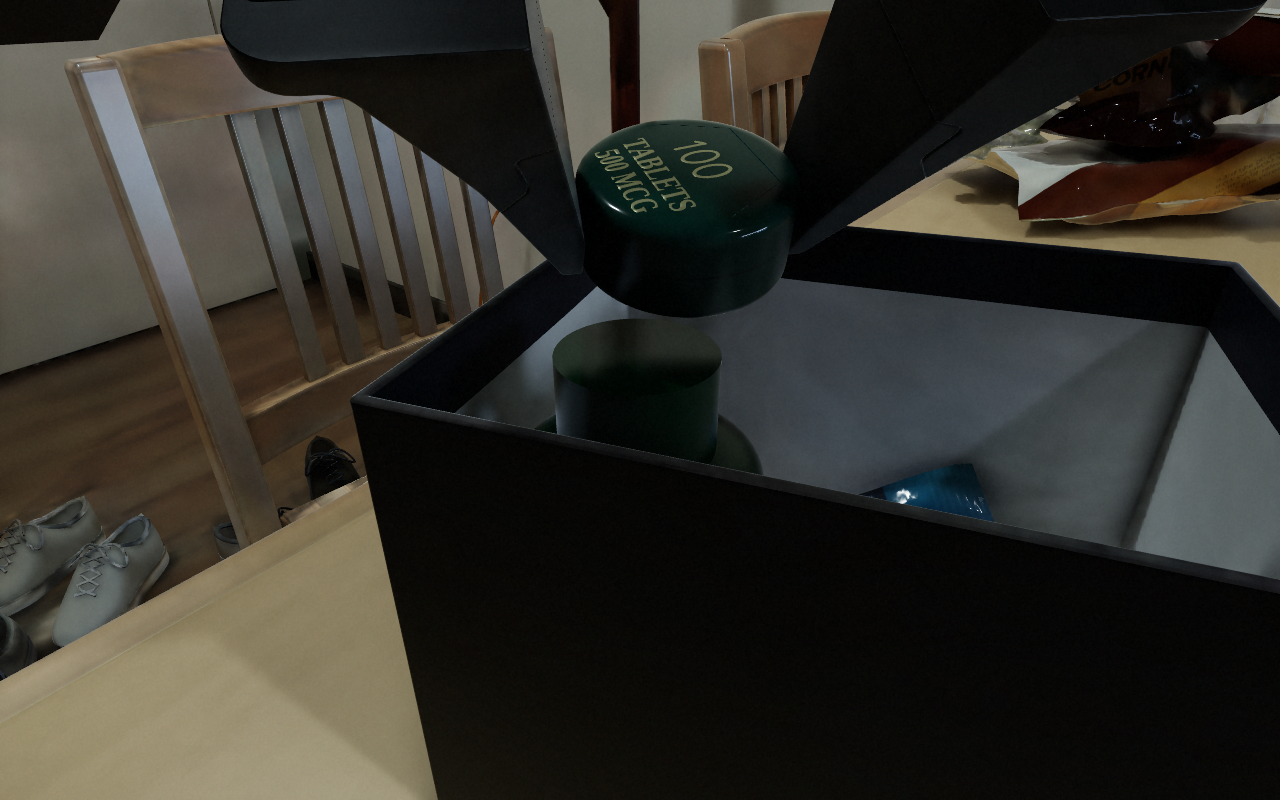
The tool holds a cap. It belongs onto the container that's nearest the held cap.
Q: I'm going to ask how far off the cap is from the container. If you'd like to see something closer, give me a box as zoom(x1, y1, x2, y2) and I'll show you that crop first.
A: zoom(380, 50, 820, 490)
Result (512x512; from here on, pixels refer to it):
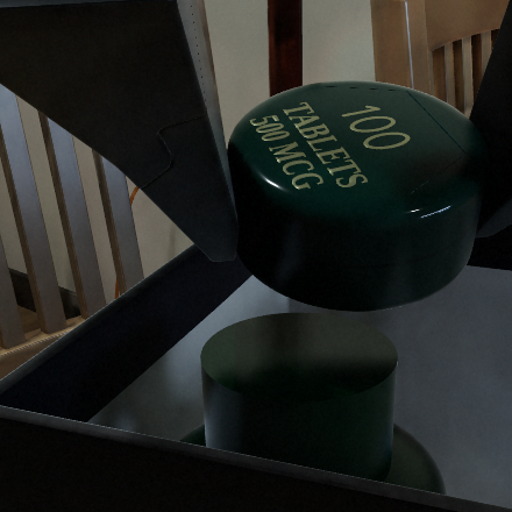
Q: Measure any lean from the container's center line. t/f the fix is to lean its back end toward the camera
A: false
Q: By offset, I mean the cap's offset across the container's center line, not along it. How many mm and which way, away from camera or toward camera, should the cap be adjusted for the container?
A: 16.8 mm toward the camera.
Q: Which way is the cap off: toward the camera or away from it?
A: Away from the camera, 16.8 mm.
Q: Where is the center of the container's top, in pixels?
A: (299, 352)
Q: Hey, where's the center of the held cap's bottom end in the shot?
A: (352, 235)
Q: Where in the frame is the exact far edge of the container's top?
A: (302, 312)
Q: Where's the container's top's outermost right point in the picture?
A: (398, 354)
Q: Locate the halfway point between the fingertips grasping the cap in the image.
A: (341, 233)
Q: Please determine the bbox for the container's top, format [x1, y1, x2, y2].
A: [201, 312, 397, 401]
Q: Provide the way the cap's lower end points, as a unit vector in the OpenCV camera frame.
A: [-0.01, 0.68, 0.74]
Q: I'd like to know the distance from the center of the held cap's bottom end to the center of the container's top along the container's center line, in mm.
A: 13.6 mm
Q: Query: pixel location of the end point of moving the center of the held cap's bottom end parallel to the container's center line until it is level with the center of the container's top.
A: (349, 310)
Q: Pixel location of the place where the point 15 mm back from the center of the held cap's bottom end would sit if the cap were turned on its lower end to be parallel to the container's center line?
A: (355, 143)
